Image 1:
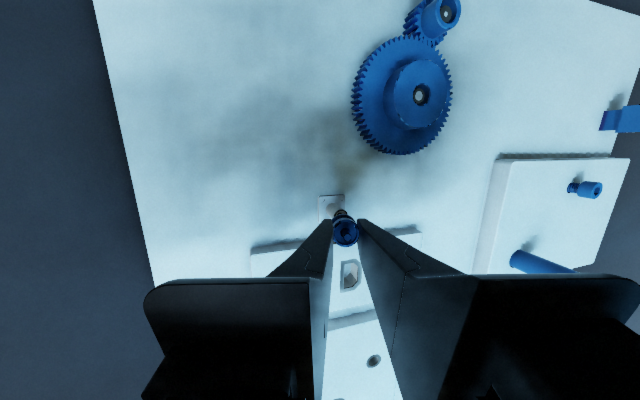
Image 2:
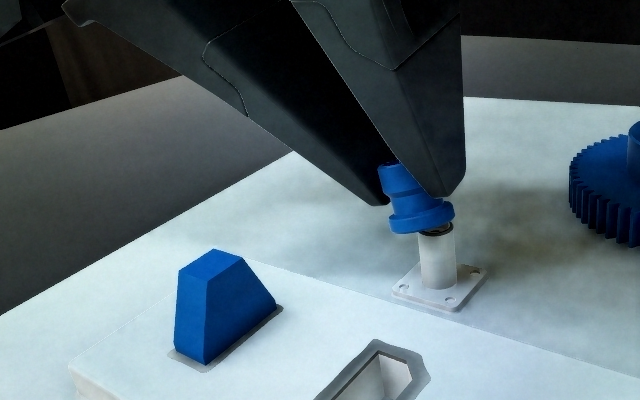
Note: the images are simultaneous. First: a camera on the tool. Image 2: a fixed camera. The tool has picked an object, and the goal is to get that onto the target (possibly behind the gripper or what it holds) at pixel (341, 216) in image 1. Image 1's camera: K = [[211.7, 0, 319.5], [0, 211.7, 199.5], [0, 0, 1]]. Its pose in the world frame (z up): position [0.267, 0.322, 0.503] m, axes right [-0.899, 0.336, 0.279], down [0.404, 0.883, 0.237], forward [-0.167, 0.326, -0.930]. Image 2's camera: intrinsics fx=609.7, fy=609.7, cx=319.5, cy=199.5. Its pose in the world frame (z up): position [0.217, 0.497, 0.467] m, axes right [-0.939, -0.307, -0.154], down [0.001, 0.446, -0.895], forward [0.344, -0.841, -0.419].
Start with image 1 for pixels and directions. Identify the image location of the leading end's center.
[342, 226]

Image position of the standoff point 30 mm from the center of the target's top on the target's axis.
[367, 238]

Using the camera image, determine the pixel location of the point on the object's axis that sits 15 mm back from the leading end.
[345, 233]

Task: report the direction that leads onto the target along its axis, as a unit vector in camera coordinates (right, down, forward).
[-0.28, -0.24, 0.93]

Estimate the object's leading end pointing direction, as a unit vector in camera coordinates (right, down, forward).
[0.01, -0.09, 1.00]

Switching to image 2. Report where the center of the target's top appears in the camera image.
[435, 225]

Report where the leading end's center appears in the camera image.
[423, 224]

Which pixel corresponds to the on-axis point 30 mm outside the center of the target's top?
[424, 101]

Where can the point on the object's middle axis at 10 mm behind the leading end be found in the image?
[412, 181]

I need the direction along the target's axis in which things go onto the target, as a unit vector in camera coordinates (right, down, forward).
[0.15, 0.89, 0.42]

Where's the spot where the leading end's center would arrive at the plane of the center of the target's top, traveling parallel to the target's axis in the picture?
[424, 235]

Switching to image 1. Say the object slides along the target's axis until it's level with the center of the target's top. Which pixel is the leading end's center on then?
[340, 225]

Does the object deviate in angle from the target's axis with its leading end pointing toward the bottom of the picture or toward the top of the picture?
Down

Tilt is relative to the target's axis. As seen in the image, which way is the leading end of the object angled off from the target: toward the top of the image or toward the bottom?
bottom

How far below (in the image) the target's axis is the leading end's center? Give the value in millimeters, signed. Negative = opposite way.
5

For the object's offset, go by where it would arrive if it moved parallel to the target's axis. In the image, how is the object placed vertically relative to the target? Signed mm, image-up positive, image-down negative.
-5 mm

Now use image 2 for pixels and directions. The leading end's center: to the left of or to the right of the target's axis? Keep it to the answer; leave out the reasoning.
Left
